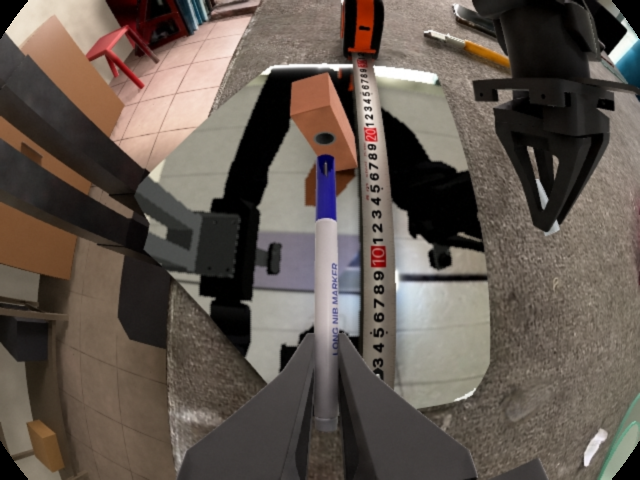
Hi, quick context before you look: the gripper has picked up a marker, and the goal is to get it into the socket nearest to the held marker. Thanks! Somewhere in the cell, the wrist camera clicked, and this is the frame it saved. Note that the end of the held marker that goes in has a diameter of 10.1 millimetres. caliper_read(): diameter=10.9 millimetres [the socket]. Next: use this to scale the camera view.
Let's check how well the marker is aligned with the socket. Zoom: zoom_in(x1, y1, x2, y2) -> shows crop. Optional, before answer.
zoom_in(270, 90, 410, 230)
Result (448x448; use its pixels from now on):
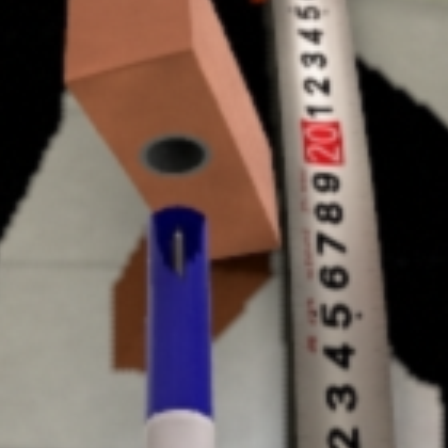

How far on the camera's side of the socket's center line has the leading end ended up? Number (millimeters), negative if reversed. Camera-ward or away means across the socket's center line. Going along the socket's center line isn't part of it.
+3.9

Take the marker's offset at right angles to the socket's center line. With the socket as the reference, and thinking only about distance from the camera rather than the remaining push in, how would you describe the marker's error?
Closer to the camera than the target

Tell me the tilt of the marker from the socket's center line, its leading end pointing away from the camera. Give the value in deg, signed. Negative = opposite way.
+6.4

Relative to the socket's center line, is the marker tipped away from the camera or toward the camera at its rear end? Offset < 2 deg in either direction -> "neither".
Toward

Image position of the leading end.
(177, 223)

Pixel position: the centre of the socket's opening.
(175, 156)

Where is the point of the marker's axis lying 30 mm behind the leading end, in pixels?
(179, 375)

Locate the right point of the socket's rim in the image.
(204, 155)

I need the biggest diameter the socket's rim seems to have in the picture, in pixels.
59 px

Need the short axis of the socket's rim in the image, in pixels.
35 px

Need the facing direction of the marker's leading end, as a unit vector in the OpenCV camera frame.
[0.00, -0.93, 0.36]

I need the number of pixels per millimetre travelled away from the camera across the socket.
3.2

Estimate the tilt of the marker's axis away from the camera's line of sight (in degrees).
51.1 deg

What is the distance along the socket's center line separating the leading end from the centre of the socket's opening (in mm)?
17.6 mm

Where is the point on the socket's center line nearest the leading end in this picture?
(178, 235)

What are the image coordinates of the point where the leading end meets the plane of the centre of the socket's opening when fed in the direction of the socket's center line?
(174, 143)
